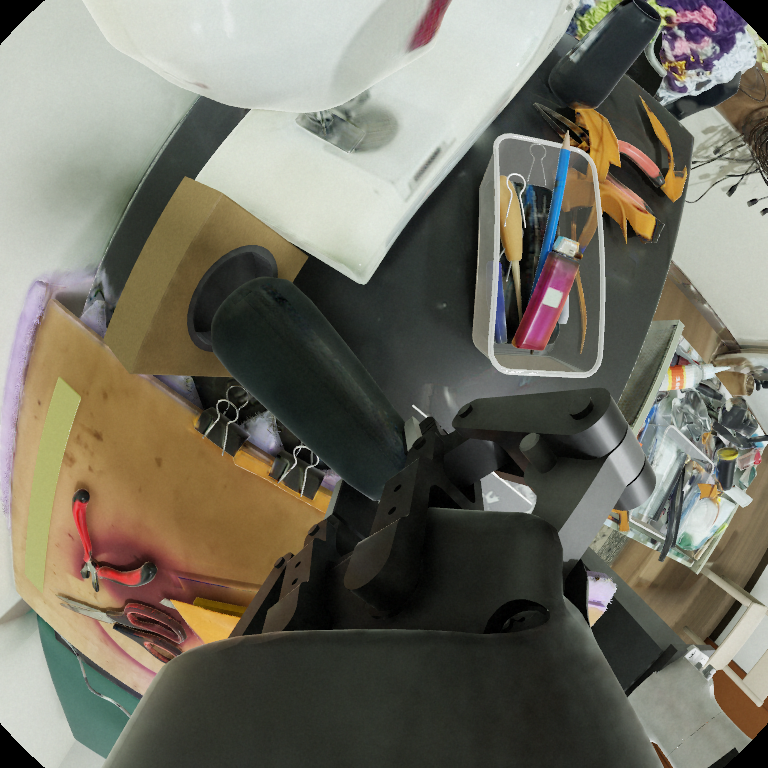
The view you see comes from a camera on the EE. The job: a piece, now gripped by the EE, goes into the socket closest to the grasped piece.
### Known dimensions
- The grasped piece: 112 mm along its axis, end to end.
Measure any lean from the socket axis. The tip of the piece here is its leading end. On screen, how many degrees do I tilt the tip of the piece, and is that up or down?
11°, down

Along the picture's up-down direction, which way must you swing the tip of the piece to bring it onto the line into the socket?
Downward

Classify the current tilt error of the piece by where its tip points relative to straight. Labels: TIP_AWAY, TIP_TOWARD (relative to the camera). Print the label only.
TIP_TOWARD

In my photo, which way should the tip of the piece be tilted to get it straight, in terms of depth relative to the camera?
Away from the camera
